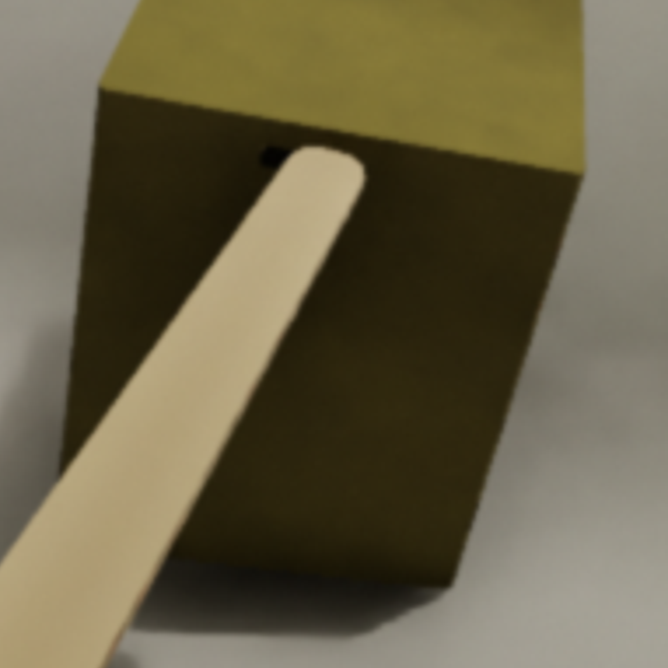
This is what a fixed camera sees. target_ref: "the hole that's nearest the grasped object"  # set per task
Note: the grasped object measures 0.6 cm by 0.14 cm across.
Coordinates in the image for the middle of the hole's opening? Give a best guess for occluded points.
x=302, y=162

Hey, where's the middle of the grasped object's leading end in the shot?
x=334, y=159

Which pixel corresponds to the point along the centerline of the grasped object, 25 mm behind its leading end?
x=240, y=311

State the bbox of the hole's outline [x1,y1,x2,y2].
[257, 144, 347, 179]

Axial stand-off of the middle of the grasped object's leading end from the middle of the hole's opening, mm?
2.2 mm

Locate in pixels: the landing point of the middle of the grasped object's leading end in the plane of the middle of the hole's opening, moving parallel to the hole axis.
x=338, y=141

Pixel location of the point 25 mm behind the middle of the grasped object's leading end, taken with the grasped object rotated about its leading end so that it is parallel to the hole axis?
x=276, y=411

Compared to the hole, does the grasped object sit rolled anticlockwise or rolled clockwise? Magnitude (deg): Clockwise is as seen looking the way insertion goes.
4° clockwise

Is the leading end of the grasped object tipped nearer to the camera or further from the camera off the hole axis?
further

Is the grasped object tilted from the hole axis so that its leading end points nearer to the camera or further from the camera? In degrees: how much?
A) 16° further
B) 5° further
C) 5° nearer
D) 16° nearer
A

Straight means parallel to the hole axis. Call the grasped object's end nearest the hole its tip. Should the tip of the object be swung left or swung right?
It should be swung left.

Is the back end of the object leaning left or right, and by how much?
Left, 8°

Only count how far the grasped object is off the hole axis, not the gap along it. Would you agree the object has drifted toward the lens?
Yes
